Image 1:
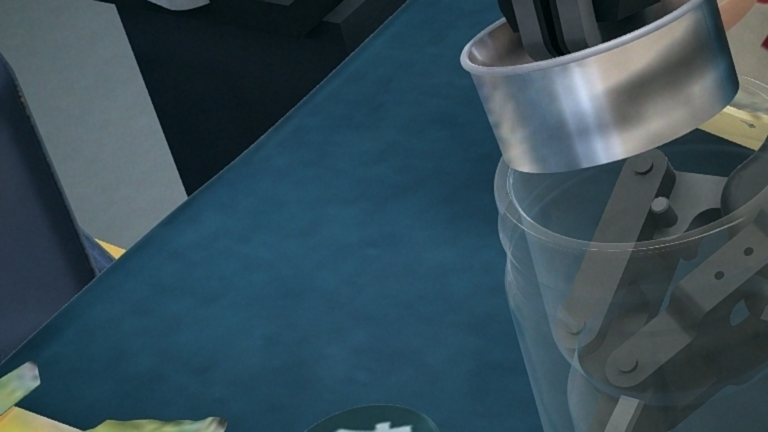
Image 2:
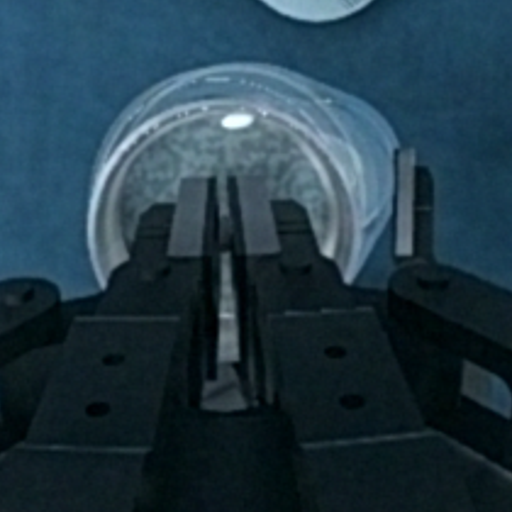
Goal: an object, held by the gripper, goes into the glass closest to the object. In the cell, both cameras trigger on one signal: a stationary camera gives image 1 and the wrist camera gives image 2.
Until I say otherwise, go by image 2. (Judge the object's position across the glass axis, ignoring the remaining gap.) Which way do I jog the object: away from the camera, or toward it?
away
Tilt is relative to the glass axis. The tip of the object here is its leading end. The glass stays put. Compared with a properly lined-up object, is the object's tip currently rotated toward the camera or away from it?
The tip is rotated 11° away from the camera.
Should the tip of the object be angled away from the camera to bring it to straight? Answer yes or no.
no
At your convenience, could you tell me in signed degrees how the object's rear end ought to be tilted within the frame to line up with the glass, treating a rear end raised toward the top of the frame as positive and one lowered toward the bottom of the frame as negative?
+13°
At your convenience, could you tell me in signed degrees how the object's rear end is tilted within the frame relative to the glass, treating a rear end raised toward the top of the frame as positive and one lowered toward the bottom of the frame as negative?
-13°
